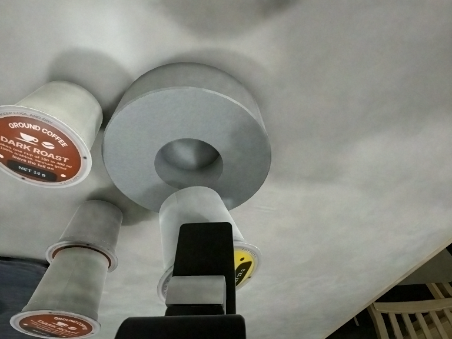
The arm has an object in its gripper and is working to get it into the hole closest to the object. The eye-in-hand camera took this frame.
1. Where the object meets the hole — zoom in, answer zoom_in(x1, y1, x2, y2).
zoom_in(120, 110, 260, 250)
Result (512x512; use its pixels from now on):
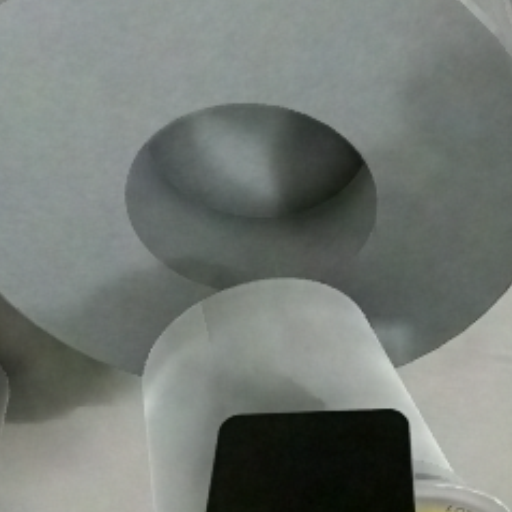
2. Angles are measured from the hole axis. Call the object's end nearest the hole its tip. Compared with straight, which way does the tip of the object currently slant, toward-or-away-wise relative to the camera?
Away from the camera
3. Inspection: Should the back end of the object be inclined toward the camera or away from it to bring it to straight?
The back end should be inclined 3° away from the camera.
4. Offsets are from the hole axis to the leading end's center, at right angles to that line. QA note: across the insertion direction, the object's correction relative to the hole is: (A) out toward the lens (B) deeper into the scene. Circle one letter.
A
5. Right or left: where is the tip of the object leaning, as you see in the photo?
left
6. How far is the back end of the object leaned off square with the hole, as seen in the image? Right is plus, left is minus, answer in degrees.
16°
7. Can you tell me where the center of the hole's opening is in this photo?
[252, 206]
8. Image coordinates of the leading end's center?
[258, 361]
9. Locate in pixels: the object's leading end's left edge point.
[140, 379]
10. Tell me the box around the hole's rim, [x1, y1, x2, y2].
[125, 103, 376, 293]
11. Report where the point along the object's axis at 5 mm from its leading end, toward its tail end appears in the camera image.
[266, 384]
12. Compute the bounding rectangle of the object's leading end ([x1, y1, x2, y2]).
[141, 273, 367, 438]
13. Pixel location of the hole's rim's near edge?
[259, 103]
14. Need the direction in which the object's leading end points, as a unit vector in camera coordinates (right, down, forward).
[-0.33, -0.61, 0.72]
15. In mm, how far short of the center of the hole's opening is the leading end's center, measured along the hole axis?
18 mm
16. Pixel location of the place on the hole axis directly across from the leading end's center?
[246, 284]
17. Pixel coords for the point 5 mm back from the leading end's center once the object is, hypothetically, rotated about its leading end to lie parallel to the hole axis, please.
[257, 386]
